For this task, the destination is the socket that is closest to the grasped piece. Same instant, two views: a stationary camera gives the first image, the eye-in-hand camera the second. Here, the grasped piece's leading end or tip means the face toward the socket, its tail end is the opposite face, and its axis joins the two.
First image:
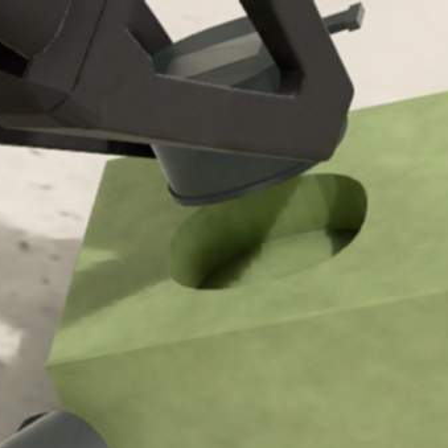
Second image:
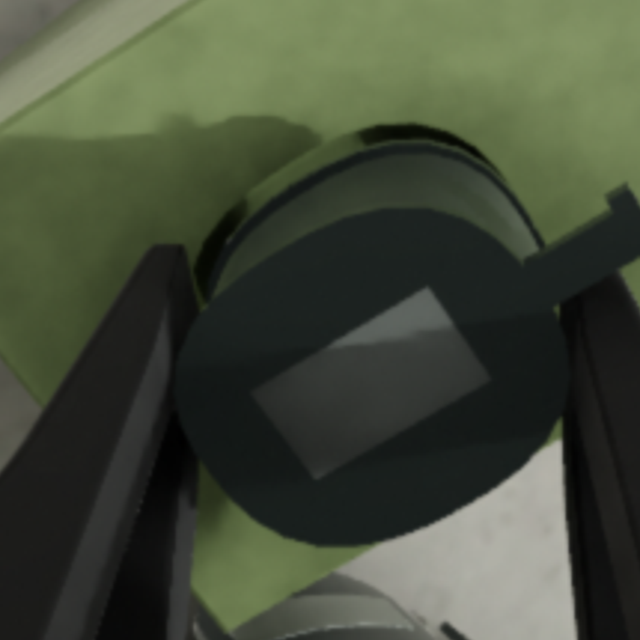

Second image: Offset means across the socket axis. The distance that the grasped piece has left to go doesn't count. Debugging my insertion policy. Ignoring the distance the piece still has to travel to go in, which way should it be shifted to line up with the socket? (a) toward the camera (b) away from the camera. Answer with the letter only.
b
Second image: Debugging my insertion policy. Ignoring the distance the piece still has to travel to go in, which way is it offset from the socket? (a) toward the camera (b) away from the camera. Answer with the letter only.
a
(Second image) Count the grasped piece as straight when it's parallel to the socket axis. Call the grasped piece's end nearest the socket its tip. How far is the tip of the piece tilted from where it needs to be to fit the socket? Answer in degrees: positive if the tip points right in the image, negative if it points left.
+7°
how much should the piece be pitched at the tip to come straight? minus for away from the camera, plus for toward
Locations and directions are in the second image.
+3°
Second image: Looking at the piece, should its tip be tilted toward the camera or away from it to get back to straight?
toward
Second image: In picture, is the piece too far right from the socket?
Yes
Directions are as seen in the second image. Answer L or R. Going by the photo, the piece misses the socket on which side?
R
